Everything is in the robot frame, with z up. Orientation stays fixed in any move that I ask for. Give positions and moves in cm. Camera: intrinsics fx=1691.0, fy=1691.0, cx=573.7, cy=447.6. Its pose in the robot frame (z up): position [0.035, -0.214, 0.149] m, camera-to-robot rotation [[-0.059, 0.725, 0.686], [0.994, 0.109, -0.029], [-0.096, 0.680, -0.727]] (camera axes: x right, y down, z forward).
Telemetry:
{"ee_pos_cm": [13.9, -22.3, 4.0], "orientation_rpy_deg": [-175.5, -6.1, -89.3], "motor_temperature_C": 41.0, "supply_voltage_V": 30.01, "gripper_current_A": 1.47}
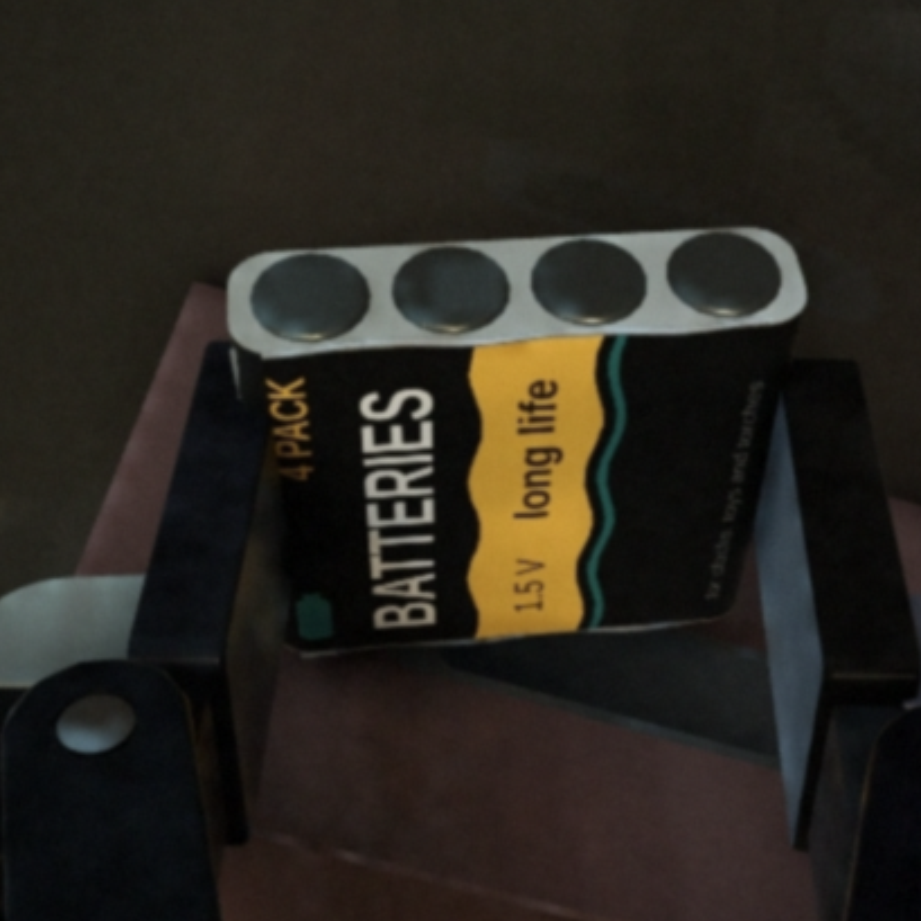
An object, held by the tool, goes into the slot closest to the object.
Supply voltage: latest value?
30.01 V
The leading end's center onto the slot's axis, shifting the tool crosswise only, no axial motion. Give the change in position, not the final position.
[0.5, 1.7, -0.2]
